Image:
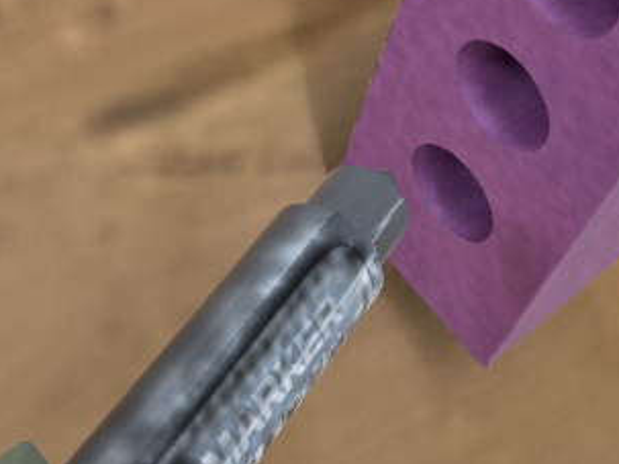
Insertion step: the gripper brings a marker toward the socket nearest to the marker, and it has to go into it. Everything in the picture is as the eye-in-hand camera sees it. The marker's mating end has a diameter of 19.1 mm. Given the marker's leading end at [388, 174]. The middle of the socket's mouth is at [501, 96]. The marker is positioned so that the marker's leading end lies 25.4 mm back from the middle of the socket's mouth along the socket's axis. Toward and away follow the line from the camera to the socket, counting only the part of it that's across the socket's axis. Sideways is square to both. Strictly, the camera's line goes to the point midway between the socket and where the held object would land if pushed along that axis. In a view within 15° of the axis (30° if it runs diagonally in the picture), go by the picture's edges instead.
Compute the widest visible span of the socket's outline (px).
129 px

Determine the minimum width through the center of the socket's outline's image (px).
70 px

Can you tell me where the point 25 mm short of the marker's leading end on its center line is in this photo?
[308, 278]

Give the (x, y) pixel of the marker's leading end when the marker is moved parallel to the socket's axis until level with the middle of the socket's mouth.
[501, 96]

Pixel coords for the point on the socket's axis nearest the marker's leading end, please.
[388, 175]

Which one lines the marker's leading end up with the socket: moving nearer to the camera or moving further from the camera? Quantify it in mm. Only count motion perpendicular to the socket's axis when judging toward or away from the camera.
further, 0.2 mm

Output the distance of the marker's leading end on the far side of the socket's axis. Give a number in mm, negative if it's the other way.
-0.2

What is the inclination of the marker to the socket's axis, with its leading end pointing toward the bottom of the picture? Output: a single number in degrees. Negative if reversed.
-13

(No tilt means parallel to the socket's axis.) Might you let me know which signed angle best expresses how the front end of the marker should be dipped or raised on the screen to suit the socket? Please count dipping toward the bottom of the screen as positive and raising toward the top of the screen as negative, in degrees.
+13°

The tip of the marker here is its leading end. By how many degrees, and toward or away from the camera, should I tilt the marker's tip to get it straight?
15 degrees, toward the camera.

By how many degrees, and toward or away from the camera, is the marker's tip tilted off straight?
15 degrees, away from the camera.
